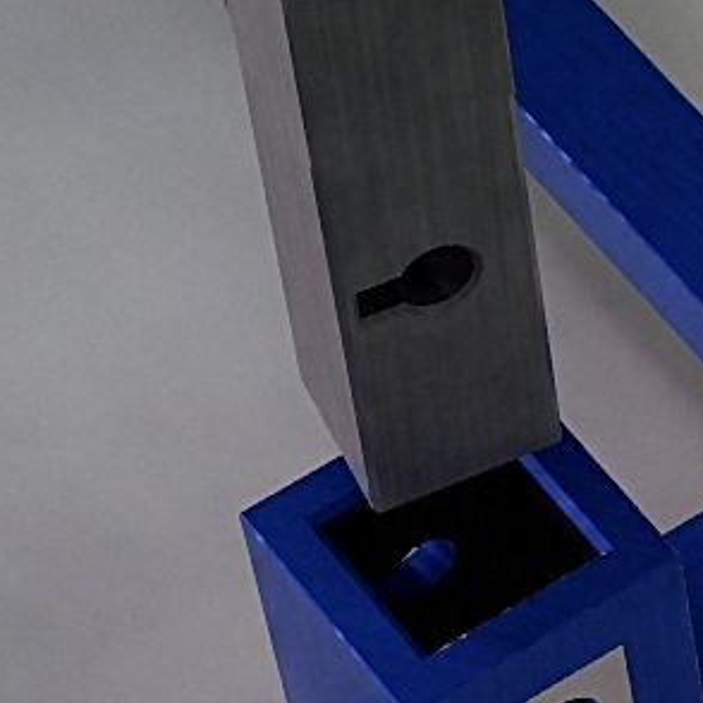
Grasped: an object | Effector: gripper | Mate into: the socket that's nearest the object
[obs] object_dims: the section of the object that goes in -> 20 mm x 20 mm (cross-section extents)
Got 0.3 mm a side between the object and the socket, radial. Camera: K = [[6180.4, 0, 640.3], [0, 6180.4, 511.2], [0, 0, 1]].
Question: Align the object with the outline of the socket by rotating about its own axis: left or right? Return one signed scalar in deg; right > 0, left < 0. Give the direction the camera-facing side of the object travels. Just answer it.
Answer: 9

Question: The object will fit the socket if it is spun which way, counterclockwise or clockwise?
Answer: counterclockwise

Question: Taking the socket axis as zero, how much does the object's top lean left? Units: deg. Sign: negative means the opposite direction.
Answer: -1

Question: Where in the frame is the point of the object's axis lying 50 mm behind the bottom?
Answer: [373, 63]

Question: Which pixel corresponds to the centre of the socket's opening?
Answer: [457, 533]

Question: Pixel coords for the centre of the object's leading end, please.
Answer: [431, 411]

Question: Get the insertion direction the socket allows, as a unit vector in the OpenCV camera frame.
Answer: [0.11, 0.62, 0.78]

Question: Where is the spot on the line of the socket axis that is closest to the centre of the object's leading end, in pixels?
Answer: [439, 448]

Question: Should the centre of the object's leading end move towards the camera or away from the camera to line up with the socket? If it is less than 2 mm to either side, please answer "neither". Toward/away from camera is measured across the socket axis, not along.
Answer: Towards

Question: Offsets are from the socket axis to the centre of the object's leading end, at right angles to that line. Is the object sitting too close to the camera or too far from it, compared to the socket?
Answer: Too far

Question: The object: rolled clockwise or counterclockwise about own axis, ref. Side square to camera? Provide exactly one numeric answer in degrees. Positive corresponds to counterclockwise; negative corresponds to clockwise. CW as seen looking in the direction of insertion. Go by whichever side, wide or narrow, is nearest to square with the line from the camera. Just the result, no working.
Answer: 16
